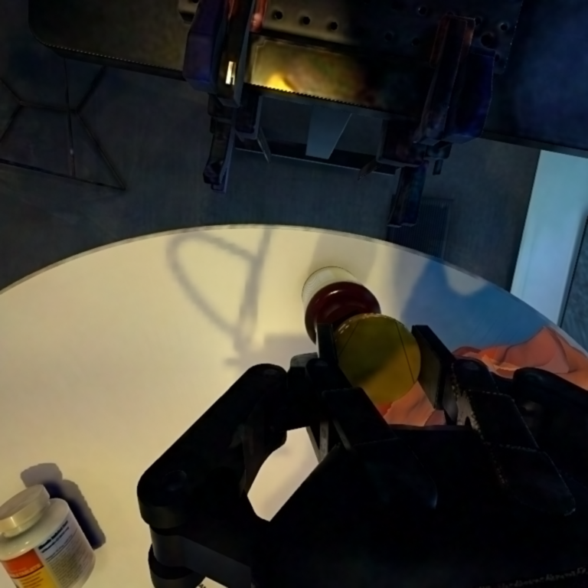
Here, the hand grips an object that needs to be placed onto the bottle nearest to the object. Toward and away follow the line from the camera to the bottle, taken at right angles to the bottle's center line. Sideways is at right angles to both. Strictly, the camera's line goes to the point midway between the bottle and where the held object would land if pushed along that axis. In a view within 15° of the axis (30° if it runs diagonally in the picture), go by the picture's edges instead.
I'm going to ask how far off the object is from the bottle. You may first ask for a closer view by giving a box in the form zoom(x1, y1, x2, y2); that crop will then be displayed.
zoom(320, 260, 460, 400)
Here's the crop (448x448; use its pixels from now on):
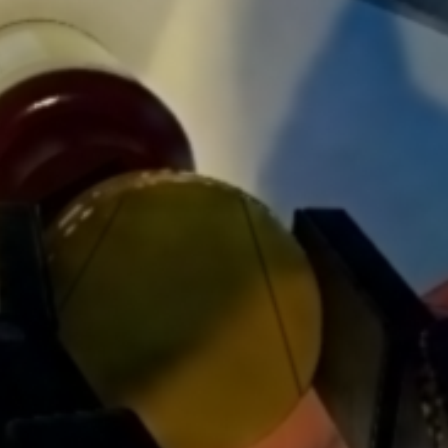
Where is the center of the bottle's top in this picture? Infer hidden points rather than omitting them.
[96, 234]
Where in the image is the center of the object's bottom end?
[157, 301]
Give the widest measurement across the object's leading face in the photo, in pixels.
265 px
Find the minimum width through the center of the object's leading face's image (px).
261 px
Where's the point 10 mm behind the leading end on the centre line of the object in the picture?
[171, 316]
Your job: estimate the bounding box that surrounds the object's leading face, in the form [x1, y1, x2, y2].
[25, 169, 289, 432]
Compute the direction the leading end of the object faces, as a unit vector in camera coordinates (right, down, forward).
[0.01, -0.04, 1.00]
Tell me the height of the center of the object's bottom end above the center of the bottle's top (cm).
2.9 cm
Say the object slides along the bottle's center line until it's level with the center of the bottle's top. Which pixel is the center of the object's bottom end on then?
[121, 237]
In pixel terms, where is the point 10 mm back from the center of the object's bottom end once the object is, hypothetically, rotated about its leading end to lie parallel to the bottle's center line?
[172, 328]
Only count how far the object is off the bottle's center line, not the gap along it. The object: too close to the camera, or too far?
Too far
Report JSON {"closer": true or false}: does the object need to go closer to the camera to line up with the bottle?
{"closer": true}
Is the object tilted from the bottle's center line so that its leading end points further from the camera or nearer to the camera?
Further
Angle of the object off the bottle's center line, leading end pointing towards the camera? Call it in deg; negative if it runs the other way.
-9
